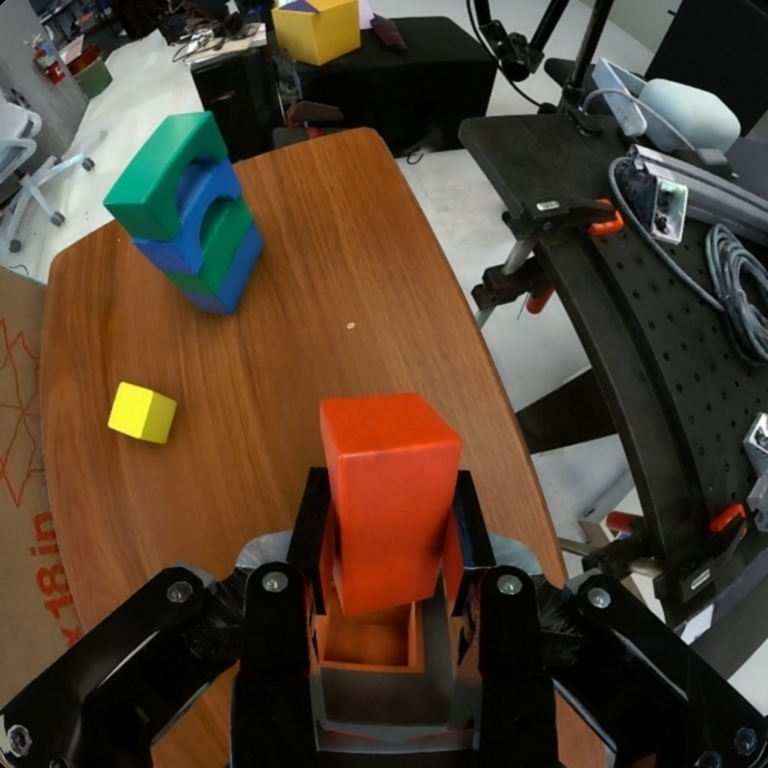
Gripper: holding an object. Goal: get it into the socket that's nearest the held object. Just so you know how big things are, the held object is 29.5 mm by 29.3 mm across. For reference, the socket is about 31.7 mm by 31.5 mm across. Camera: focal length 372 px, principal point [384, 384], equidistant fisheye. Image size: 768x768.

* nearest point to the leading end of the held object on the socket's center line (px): [367, 606]
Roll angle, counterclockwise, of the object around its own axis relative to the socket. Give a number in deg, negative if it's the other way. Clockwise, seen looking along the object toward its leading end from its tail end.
19
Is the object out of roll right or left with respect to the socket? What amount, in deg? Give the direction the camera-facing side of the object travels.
right, 19°
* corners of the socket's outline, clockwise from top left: [326, 585], [414, 590], [416, 666], [311, 659]
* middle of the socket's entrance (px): [367, 624]
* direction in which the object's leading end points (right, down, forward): [-0.04, 0.93, 0.36]
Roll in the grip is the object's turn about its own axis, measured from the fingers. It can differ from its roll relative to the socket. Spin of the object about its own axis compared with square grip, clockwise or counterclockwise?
counterclockwise
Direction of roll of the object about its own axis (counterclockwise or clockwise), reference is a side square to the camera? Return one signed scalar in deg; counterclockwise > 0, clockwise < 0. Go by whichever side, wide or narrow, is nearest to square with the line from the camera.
18
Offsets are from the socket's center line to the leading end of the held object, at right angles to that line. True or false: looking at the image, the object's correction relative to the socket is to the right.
False
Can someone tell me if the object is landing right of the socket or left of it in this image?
It's landing right of it.
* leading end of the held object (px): [377, 575]
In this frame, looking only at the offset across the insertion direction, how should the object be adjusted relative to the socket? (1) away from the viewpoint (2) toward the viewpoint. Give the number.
2
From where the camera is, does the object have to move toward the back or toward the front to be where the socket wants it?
front
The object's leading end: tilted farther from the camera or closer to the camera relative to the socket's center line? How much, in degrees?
farther, 1°
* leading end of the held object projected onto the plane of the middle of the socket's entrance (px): [376, 593]
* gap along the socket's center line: 10.4 mm
